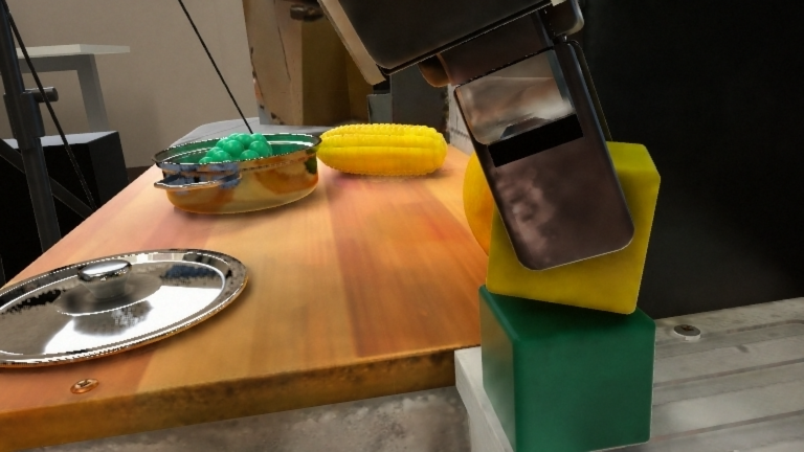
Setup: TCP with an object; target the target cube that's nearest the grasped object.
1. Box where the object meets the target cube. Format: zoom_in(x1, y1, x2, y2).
zoom_in(390, 172, 670, 452)
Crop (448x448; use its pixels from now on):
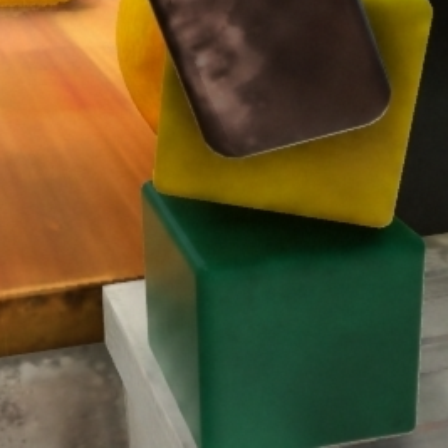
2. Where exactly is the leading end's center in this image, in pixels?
[271, 169]
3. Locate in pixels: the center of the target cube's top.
[271, 203]
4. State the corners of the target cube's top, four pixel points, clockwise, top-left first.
[139, 174], [326, 153], [432, 238], [200, 266]
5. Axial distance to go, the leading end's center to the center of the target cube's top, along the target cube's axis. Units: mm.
3 mm
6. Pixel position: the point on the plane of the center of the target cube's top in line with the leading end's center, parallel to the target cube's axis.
[270, 188]
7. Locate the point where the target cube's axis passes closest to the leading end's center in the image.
[271, 184]
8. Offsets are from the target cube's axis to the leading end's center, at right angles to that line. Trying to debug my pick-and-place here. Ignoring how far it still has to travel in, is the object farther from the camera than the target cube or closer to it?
Farther
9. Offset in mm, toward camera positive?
-5 mm
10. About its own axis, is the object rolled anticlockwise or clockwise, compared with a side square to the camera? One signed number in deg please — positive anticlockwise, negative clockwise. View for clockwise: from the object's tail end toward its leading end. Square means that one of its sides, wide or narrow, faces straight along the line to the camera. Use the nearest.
0.4
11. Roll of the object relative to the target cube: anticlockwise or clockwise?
Clockwise
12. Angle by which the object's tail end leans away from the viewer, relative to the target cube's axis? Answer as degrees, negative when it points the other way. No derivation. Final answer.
-0.8
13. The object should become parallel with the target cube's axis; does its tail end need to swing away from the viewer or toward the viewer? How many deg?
Away, 0.8°
